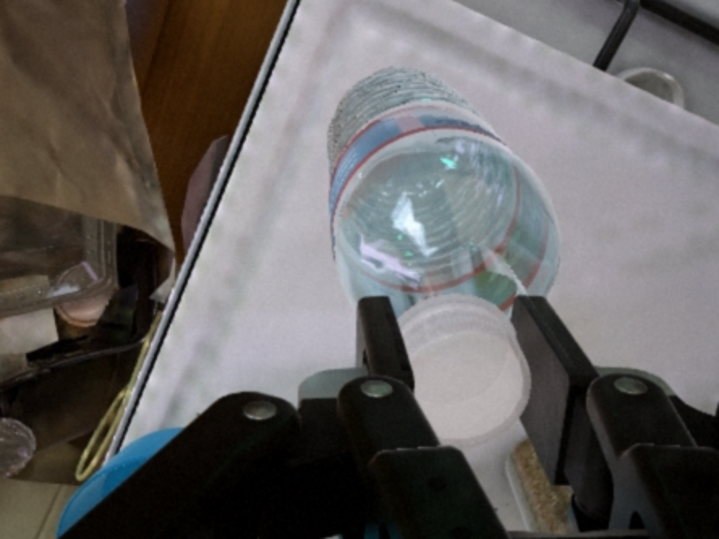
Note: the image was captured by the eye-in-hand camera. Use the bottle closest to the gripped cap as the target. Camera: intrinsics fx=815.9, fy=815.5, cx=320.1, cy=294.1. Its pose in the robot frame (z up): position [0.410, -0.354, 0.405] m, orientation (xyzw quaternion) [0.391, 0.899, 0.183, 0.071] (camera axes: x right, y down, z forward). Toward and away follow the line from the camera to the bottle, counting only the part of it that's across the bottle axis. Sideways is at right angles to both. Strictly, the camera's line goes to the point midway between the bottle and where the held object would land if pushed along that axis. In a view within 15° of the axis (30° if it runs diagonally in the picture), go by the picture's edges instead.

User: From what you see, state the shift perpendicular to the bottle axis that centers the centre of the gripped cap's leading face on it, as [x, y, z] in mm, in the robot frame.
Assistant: [-6.6, 6.8, 0.0]
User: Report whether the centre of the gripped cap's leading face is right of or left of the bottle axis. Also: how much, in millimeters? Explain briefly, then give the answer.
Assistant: Leading end at [449, 355], bottle at [479, 321]
Gap along the axis ≈ 16.4 mm
Pushed straight on, it lands at [438, 322]
Its miss has a component of 39.0 px left
Scale that way ≈ 4.46 px/mm
Offset = 39.0 / 4.46 = 8.7 mm
Final answer: Left, 8.7 mm
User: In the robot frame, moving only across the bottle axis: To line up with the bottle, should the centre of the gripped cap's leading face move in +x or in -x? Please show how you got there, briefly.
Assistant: Move right ≈ 8.7 mm, along [-0.92, 0.39, 0.00]
Move away from the camera ≈ 3.7 mm, along [0.39, 0.92, 0.00]
x: 8.7 × -0.92 + 3.7 × 0.39 = -6.6 mm
Final answer: -x
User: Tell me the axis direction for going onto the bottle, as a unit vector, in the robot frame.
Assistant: [0.00, 0.00, -1.00]
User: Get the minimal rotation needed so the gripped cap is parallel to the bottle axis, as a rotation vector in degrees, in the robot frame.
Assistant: [2, -1, 0]
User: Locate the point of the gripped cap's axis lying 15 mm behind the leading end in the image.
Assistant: [463, 393]
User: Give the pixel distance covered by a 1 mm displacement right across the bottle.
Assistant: 4.5
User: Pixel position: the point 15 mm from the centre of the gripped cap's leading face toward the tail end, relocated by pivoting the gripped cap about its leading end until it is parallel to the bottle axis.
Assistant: [462, 390]
